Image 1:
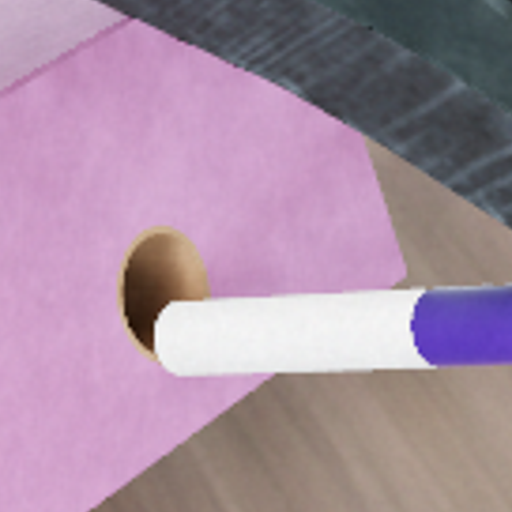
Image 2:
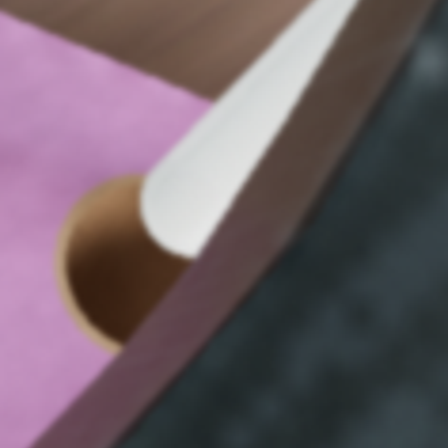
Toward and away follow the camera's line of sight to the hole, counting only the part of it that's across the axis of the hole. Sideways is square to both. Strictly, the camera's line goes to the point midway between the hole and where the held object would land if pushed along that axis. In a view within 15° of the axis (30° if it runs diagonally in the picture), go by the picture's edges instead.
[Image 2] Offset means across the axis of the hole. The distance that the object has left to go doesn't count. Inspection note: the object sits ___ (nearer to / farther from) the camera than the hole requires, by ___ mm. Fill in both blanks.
Farther from, 3.3 mm

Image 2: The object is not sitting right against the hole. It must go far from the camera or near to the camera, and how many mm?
Near to the camera, by 3.3 mm.

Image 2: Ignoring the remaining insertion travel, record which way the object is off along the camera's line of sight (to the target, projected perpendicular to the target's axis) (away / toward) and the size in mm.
Away, 3.3 mm

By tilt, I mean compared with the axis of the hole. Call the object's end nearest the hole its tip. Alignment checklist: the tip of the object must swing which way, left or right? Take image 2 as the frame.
right

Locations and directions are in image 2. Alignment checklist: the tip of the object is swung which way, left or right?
left

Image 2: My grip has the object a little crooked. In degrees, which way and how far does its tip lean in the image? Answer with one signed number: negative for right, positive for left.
5°
